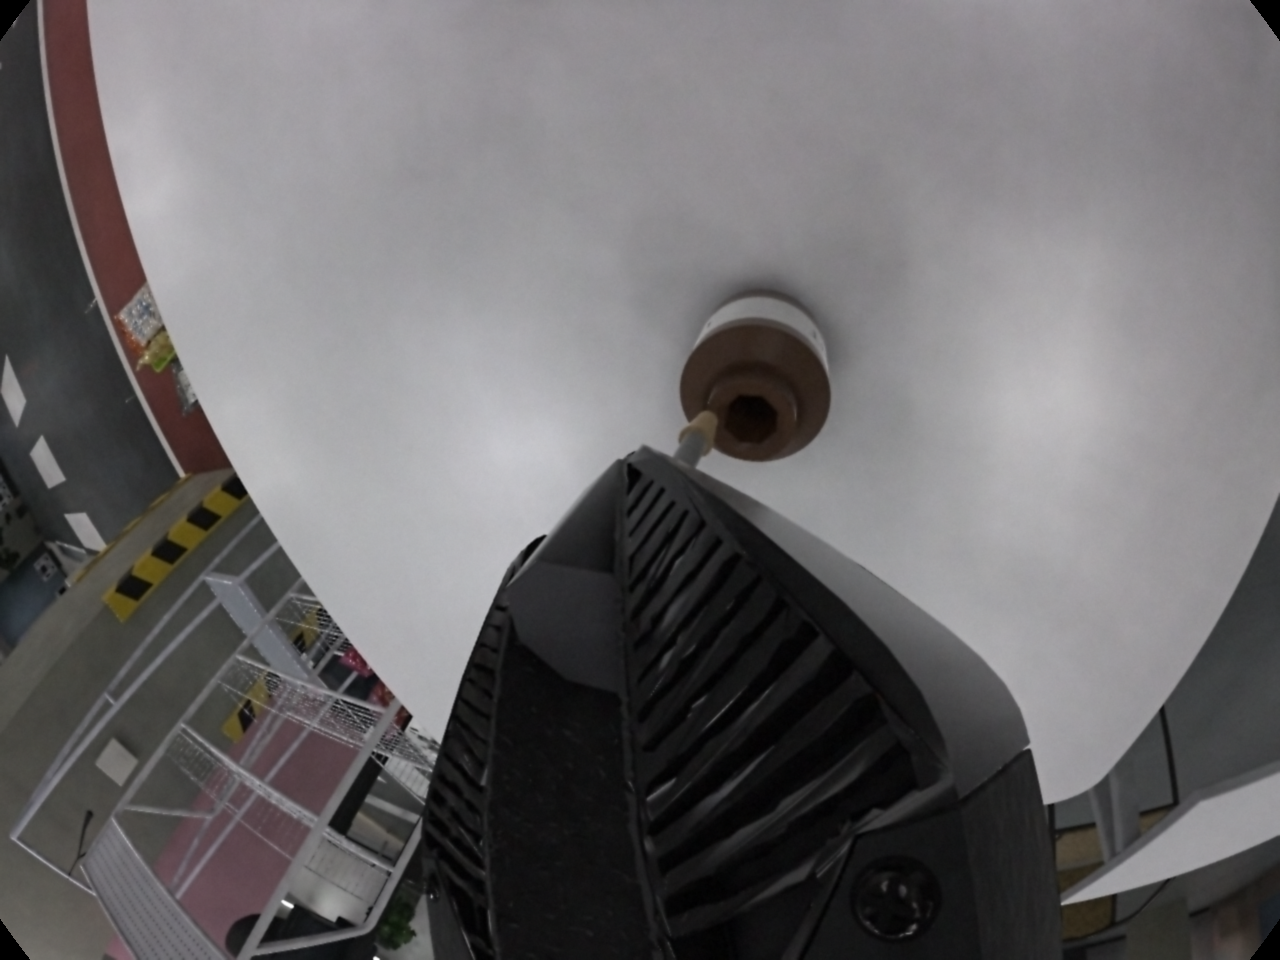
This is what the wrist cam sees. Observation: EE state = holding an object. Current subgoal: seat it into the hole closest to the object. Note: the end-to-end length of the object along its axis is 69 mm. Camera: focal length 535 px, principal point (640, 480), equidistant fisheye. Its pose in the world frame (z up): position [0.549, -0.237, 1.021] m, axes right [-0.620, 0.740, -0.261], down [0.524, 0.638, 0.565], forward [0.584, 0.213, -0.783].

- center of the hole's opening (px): (749, 422)
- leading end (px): (709, 417)
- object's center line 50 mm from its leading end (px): (636, 545)
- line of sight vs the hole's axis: 29°
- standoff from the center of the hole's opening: 6 mm
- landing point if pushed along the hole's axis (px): (712, 406)
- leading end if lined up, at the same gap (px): (747, 434)
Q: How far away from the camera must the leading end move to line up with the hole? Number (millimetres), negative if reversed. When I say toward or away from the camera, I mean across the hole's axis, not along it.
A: +2
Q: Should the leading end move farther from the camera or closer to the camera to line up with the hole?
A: farther
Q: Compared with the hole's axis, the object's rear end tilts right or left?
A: left
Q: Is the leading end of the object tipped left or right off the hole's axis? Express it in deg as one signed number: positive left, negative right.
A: -4
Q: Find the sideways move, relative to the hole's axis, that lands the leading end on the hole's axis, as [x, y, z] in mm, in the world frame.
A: [-3.6, 9.0, 0.0]
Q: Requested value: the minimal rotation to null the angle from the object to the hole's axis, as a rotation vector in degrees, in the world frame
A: [-6, 1, 0]
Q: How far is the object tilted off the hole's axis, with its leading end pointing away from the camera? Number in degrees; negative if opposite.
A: +4
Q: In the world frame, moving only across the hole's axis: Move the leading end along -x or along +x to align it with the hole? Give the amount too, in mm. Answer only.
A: -x, 4 mm
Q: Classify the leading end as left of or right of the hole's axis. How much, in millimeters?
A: left, 10 mm
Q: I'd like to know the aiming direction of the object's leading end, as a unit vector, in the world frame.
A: [0.02, 0.11, -0.99]
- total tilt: 6°
